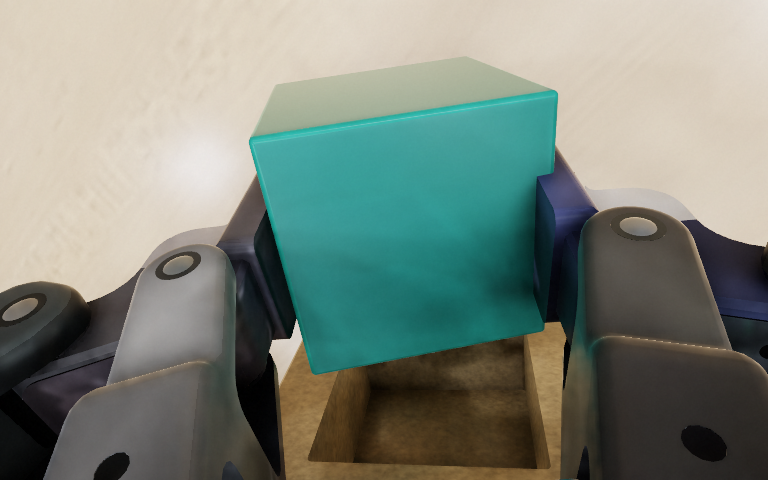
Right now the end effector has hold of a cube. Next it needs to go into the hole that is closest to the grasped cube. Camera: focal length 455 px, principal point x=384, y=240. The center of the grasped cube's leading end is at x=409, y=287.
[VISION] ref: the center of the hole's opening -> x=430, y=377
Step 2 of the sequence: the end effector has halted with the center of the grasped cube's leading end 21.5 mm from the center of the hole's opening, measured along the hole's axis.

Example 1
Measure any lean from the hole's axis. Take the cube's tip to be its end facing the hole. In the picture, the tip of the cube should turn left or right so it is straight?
right
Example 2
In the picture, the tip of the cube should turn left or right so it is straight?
right
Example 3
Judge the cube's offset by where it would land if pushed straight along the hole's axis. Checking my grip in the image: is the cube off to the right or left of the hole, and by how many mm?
Left, 2 mm
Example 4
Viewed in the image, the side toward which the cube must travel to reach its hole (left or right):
Right
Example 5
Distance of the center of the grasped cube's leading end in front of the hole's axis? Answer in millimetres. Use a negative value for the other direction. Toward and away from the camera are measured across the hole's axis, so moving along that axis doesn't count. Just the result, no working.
-6
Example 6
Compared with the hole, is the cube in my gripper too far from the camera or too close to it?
It's too far from the camera.
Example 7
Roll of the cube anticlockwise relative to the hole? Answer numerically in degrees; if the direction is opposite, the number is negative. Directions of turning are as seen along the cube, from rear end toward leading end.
16
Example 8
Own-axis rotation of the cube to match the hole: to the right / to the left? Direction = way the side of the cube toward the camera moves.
Left
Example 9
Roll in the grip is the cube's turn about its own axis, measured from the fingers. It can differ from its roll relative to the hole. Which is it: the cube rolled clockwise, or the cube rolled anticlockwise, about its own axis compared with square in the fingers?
Anticlockwise
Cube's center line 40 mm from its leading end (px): x=389, y=111
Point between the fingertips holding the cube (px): x=406, y=169
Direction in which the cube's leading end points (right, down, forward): [0.12, 0.87, 0.48]
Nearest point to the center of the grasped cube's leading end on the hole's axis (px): x=420, y=301
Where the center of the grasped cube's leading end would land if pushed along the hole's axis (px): x=420, y=361
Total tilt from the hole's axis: 4°
